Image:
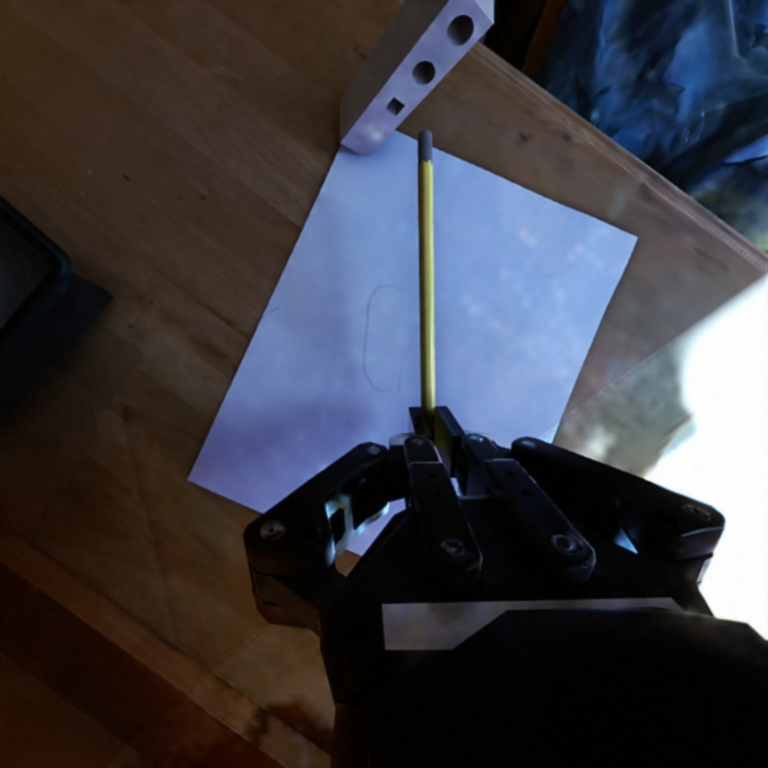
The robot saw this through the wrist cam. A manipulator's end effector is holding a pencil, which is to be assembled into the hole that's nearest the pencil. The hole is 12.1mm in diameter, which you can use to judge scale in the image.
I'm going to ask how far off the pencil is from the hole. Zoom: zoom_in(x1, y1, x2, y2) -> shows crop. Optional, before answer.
zoom_in(330, 0, 550, 220)
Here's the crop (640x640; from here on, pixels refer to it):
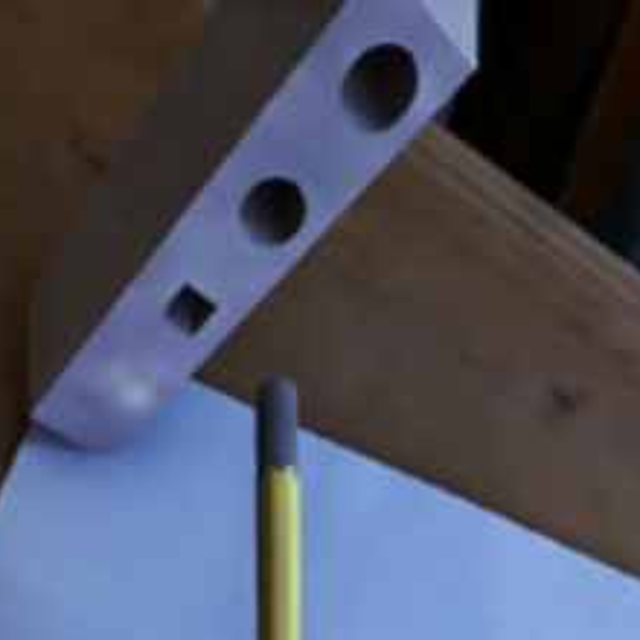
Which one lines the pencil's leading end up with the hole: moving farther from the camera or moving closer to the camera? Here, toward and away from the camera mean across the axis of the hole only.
Farther
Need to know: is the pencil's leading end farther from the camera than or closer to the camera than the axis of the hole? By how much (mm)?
2.7 mm closer
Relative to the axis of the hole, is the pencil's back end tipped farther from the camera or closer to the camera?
Farther
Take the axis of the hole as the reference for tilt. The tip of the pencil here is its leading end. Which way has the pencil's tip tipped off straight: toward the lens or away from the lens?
Toward the lens, by 7°.
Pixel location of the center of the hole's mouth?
(272, 213)
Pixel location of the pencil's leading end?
(275, 391)
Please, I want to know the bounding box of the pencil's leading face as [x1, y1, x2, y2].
[254, 375, 296, 406]
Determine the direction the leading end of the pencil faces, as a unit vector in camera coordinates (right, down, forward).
[-0.02, -1.00, -0.08]
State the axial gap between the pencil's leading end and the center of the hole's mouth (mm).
34.8
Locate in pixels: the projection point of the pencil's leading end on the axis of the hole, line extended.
(274, 404)
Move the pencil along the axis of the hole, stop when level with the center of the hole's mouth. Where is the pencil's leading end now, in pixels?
(274, 197)
